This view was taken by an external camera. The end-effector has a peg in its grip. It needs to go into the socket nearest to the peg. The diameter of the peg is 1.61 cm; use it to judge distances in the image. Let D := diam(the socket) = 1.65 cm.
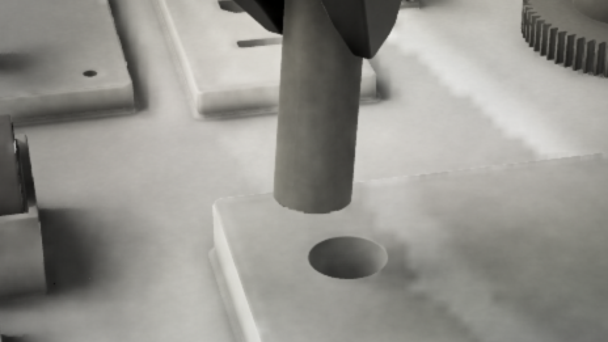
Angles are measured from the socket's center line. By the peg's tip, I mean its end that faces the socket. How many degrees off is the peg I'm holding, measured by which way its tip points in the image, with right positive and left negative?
-4°
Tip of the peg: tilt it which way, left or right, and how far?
4° to the right
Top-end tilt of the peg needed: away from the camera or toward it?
The top end needs tilting 7° toward the camera.
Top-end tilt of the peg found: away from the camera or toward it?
The top end is tilted 7° away from the camera.
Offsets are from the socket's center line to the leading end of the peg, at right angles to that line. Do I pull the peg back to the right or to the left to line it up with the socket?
right
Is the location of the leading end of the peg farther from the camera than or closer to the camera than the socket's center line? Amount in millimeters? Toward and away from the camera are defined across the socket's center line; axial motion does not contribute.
closer, 8 mm
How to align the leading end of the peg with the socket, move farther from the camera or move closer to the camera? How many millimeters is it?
farther, 8 mm
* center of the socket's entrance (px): (347, 256)
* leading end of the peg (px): (312, 198)
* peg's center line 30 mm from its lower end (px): (321, 60)
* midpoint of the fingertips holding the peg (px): (322, 32)
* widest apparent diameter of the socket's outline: 78 px
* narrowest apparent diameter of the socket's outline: 42 px
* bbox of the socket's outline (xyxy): [308, 236, 386, 278]
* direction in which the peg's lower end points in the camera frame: [-0.09, 0.92, 0.38]
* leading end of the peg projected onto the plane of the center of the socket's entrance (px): (312, 276)
